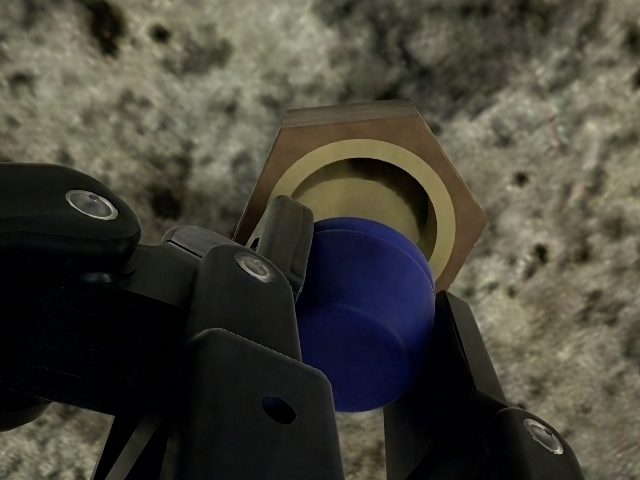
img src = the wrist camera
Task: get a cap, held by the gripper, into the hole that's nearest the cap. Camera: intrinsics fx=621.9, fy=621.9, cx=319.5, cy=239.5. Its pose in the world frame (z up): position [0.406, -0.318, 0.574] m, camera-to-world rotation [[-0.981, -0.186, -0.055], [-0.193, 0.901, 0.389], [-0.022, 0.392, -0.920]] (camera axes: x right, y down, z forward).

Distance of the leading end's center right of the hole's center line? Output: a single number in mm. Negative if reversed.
-1.2
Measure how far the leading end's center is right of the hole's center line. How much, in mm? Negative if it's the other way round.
-1.2
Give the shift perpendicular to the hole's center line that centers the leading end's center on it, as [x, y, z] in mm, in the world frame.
[-0.1, -4.0, 0.0]
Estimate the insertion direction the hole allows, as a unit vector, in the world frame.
[0.00, 0.00, -1.00]
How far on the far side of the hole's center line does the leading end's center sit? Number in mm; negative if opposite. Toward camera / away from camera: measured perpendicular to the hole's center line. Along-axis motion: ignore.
3.8
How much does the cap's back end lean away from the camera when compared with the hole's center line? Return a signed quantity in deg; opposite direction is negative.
13
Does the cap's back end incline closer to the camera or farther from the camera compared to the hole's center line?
Farther
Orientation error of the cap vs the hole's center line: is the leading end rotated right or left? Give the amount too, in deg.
13° right
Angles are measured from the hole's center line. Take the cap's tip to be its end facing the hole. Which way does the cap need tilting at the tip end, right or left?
Left
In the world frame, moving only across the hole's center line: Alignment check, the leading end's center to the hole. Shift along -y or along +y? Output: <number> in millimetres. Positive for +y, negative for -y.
-4.0
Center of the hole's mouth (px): x=358, y=233
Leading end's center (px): x=356, y=277
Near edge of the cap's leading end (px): x=346, y=212
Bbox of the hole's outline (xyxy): [280, 157, 437, 302]
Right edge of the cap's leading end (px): x=434, y=282
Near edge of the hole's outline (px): x=352, y=157
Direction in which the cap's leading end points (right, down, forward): [0.22, -0.59, 0.78]
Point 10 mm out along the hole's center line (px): x=360, y=252
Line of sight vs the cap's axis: 41°
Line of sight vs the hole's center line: 23°
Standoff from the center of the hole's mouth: 12.7 mm
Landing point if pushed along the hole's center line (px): x=354, y=250
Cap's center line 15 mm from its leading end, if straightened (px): x=359, y=316
